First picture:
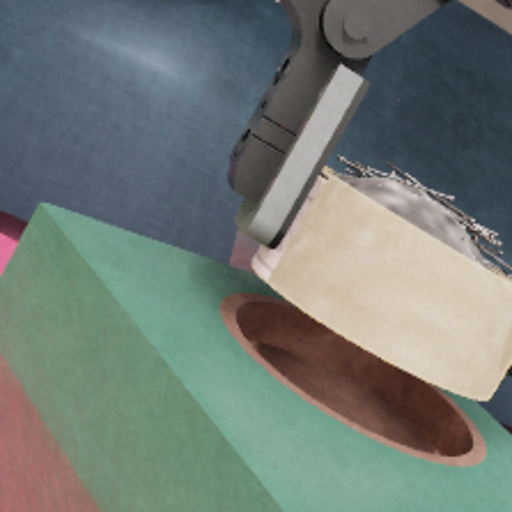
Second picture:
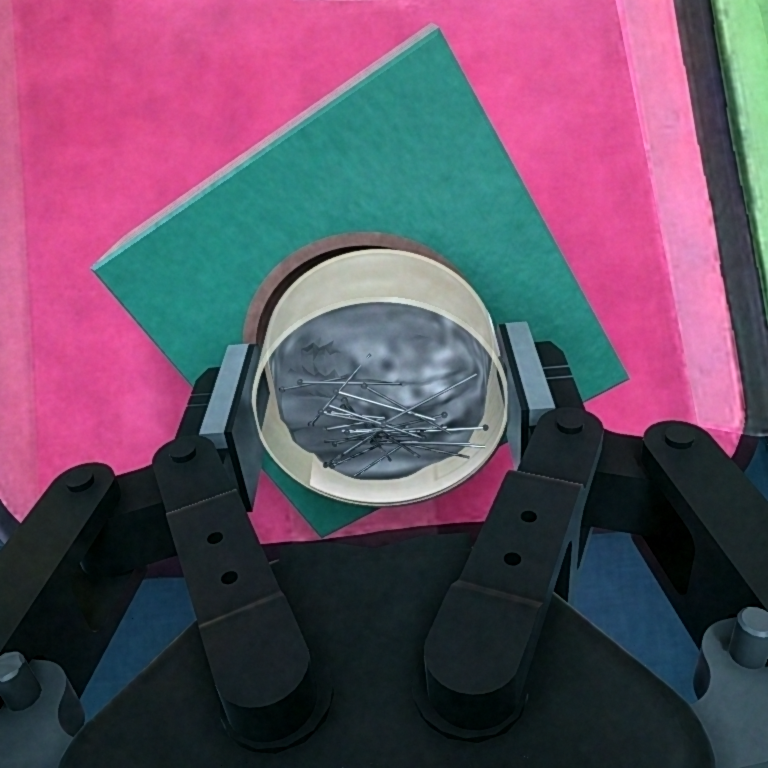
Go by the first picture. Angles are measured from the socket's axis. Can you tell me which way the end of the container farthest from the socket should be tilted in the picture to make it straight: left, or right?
Right
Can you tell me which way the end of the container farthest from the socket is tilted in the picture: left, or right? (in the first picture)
Left
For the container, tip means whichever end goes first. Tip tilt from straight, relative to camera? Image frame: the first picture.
6° toward the camera.
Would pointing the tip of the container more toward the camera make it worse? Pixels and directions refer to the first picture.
Yes
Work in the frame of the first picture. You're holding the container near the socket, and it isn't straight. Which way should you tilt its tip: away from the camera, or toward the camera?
away
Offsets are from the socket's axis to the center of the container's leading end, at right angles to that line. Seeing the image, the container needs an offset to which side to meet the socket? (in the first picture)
The right
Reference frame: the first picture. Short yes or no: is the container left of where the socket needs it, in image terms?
Yes
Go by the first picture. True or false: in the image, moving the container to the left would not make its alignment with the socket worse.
False
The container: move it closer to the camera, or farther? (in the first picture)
Farther
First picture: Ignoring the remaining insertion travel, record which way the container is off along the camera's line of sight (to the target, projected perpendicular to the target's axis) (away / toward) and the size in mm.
Toward, 6.0 mm
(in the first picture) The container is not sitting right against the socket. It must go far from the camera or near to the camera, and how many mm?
Far from the camera, by 6.0 mm.
